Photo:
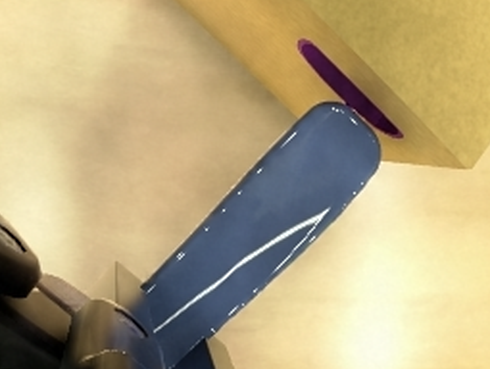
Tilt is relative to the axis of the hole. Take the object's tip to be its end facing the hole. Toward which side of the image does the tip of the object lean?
Right
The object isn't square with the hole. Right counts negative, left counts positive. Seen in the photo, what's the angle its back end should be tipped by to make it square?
-3°
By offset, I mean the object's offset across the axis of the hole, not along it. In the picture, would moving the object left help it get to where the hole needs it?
Yes
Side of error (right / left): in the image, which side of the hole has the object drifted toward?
Right
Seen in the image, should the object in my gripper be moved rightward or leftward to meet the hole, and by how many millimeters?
Leftward, 5 mm
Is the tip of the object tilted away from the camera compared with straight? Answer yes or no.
no
